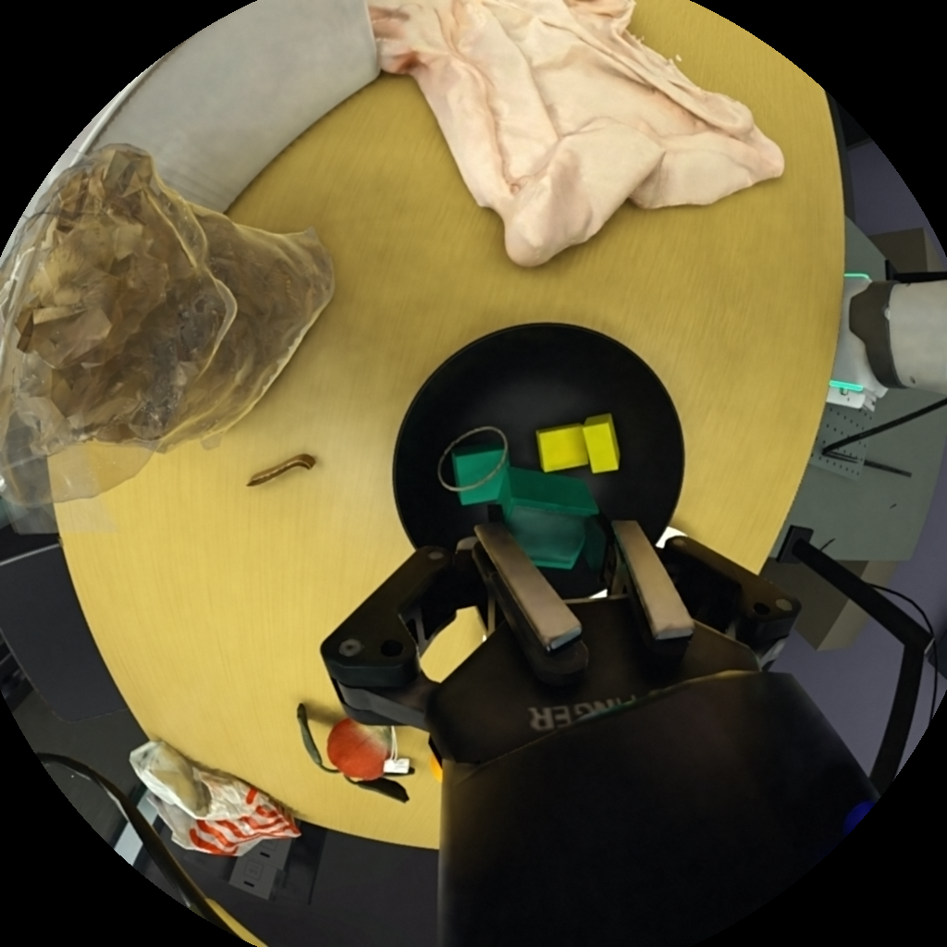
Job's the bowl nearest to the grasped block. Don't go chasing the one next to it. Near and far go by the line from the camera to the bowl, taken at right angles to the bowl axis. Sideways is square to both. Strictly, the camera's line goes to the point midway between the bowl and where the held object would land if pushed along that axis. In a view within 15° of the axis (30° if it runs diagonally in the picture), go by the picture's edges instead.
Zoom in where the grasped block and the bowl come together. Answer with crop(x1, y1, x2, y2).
crop(160, 90, 710, 640)
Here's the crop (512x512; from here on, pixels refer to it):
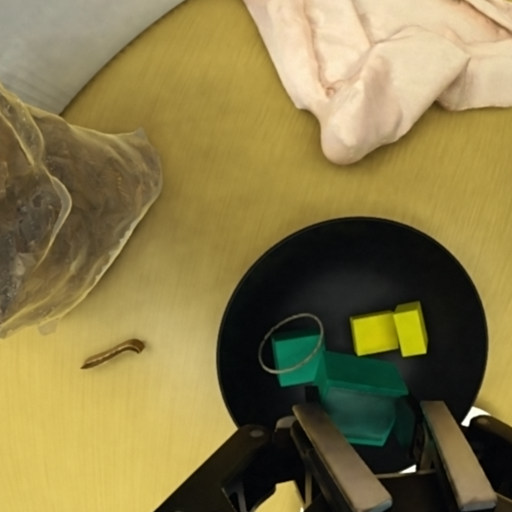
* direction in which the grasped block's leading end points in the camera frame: [0.00, -0.52, 0.86]
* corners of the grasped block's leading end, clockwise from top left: [322, 349], [395, 362], [373, 413], [306, 404]
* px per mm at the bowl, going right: 1.7
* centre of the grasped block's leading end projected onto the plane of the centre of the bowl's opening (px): [346, 375]
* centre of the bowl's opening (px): [363, 366]
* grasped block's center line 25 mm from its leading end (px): [357, 414]
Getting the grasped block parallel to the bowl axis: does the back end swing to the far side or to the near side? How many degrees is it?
near side, 12.2°
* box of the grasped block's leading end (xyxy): [306, 349, 395, 413]
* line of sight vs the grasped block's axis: 37.0°
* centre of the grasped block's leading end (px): [350, 384]
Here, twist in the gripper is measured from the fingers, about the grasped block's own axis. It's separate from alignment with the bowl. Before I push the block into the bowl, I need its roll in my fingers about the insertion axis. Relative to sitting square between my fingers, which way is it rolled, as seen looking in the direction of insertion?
Clockwise
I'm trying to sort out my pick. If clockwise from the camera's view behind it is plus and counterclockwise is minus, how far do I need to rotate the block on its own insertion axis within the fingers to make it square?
-12.6°
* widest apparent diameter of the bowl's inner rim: 272 px
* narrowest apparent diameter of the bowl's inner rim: 254 px
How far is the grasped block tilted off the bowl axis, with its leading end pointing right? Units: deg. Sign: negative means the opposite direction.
+7.6
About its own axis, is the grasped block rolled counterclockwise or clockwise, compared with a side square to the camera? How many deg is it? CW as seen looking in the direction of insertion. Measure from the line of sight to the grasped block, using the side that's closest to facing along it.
clockwise, 28.4°
